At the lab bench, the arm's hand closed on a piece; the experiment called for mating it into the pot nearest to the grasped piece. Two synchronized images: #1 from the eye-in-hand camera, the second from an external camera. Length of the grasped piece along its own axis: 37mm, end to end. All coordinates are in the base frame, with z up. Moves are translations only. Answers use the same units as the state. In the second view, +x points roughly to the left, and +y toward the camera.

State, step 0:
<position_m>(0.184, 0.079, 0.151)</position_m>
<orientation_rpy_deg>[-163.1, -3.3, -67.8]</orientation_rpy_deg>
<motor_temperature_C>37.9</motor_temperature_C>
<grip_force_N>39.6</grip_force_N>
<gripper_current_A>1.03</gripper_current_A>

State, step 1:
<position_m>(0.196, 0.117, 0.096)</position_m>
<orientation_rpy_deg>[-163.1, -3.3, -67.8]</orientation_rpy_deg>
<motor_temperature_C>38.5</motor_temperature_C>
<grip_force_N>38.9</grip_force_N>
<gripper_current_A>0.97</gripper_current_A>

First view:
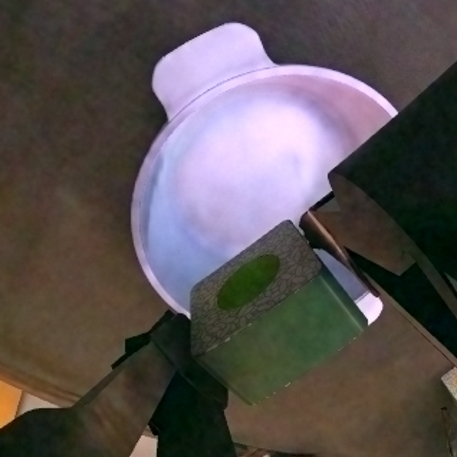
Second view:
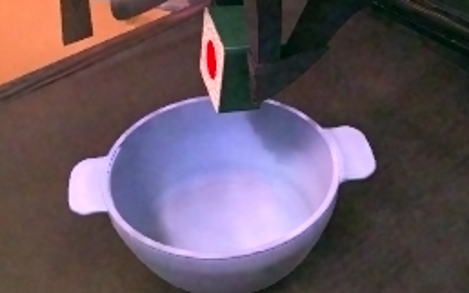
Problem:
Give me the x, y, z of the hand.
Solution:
(0.196, 0.117, 0.096)
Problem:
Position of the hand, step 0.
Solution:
(0.184, 0.079, 0.151)
